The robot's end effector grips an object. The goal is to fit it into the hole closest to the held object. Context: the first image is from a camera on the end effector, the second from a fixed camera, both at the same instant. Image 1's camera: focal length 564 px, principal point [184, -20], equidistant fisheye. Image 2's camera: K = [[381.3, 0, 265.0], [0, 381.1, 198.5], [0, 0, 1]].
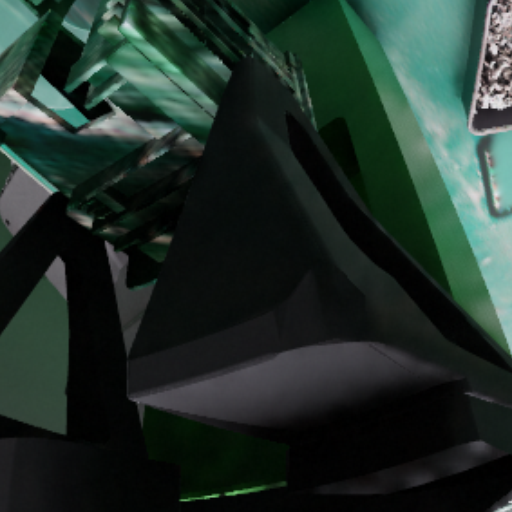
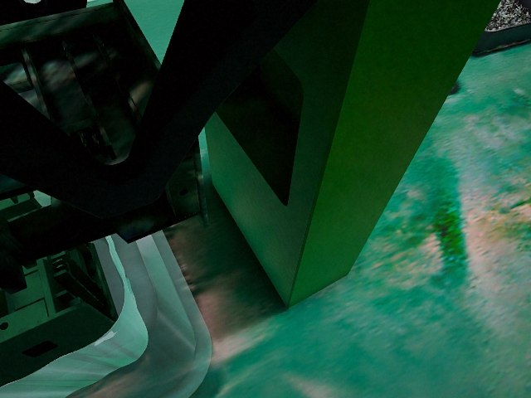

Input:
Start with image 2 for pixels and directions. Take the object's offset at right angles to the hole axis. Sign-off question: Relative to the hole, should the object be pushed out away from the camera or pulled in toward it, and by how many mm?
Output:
In toward the camera, 5.1 mm

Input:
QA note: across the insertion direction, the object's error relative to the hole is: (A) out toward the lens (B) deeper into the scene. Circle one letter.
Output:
B

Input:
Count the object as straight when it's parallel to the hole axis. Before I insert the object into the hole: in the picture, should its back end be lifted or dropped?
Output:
Dropped

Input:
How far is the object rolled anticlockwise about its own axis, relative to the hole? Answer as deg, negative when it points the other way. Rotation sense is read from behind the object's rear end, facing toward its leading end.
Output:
-1
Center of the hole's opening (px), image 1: [267, 236]
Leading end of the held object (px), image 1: [219, 175]
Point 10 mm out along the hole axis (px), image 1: [244, 219]
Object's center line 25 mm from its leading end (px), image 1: [151, 118]
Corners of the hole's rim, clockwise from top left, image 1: [187, 209], [343, 113], [388, 271], [177, 362]
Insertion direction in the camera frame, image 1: [0.68, 0.68, 0.27]
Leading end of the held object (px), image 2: [166, 119]
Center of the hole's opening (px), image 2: [242, 93]
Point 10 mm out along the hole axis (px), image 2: [214, 103]
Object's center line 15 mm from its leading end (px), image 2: [118, 134]
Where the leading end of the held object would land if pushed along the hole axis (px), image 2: [237, 93]
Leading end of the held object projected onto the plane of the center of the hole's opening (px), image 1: [277, 222]
